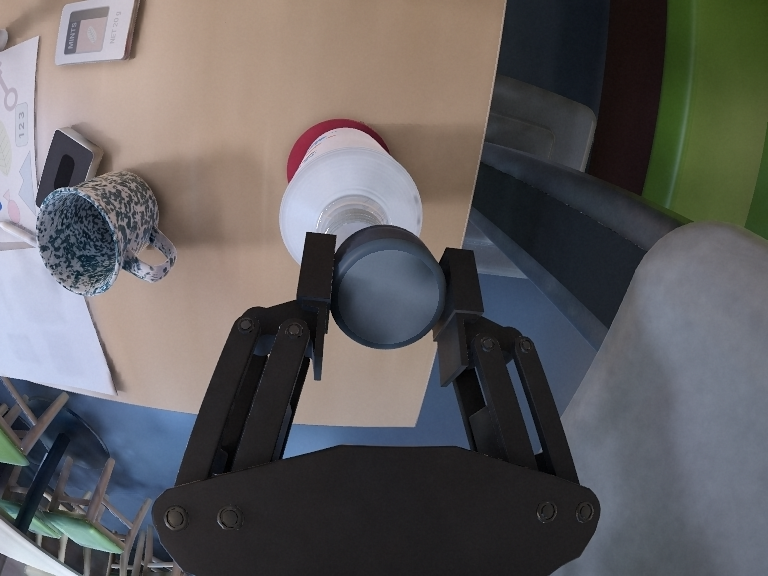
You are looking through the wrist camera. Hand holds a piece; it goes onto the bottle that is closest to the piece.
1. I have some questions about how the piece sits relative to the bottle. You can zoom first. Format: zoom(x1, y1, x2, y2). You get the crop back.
zoom(280, 140, 520, 380)
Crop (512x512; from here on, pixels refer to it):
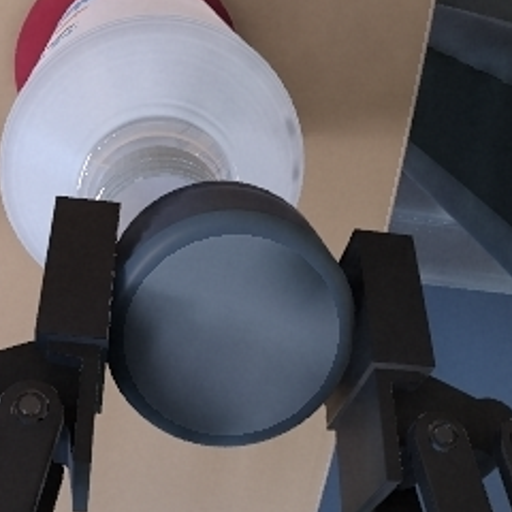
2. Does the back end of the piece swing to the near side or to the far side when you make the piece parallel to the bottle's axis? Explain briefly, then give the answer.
If it were straight, the piece would be seen about 27° from end-on
It's seen about 20° from end-on
Its back end leans 27 - 20 = 7° to the near side, so its leading end points to the far side
So: Far side
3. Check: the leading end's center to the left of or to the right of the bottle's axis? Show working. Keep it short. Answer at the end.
Leading end at (218, 290), bottle at (162, 238)
Gap along the axis ≈ 28.9 mm
Pushed straight on, it lands at (198, 214)
Its miss has a component of 39.6 px right
Scale that way ≈ 5.88 px/mm
Offset = 39.6 / 5.88 = 6.7 mm
So: Right
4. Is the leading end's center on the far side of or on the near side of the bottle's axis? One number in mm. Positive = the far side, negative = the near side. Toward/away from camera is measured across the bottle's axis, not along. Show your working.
Leading end at (218, 290), bottle at (162, 238)
Gap along the axis ≈ 28.9 mm
Pushed straight on, it lands at (198, 214)
Its miss has a component of 16.1 px to the near side
Scale that way ≈ 5.44 px/mm
Offset = 16.1 / 5.44 = 3.0 mm
So: -3.0
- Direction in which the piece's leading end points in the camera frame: [-0.10, -0.36, 0.93]
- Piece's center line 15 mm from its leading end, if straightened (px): (233, 345)
